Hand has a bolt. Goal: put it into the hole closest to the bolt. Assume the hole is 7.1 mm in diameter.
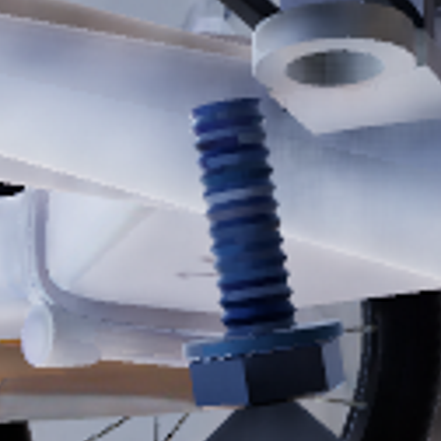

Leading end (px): (225, 106)
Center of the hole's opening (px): (333, 69)
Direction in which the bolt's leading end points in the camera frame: [-0.15, -0.99, 0.06]
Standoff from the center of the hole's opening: 2.6 mm
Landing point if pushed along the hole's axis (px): (225, 74)
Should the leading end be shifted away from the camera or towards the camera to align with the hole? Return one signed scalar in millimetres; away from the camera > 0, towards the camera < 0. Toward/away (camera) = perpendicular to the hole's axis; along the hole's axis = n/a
-0.6
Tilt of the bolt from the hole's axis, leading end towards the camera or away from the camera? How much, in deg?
Towards, 11°
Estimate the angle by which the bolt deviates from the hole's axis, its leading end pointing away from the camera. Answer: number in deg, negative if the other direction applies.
-11
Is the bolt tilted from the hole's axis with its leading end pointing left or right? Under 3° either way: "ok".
Left
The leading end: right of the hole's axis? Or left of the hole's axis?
Left
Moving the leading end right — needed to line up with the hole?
Yes
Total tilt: 14°
